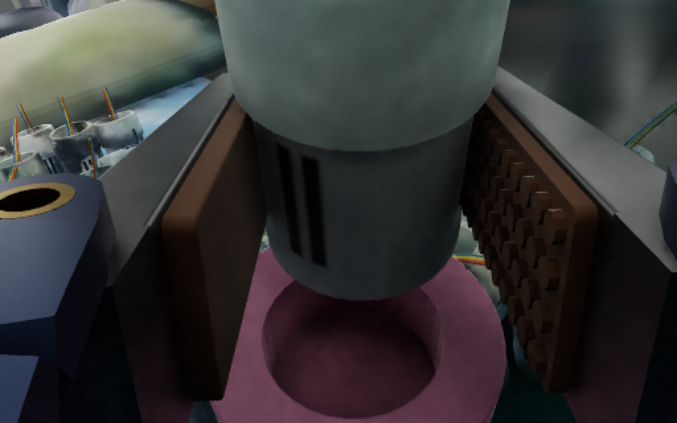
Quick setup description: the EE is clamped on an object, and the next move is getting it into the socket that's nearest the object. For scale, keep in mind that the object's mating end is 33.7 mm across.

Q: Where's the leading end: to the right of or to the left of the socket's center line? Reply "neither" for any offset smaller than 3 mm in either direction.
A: neither

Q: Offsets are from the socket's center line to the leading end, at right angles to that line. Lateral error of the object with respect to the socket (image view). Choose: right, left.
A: Right

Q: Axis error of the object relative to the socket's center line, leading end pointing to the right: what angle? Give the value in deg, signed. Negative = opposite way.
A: 0

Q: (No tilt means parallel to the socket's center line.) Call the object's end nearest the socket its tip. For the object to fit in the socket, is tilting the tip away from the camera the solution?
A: No

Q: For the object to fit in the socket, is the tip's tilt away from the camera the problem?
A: Yes

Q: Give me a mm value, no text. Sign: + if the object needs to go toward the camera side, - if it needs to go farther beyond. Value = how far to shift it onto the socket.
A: 10

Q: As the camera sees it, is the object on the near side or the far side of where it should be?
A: the far side

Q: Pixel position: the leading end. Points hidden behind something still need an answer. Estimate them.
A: (362, 223)

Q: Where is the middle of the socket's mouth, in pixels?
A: (352, 332)

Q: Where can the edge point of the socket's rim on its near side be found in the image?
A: (352, 419)

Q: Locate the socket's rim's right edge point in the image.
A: (443, 331)

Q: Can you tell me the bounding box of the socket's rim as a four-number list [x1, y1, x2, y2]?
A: [261, 262, 443, 418]

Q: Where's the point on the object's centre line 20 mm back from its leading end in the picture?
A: (361, 136)

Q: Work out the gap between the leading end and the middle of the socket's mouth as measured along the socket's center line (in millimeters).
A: 20

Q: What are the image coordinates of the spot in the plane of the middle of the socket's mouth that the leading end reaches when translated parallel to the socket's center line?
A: (362, 290)

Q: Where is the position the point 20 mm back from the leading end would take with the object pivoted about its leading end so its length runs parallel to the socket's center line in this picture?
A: (362, 134)
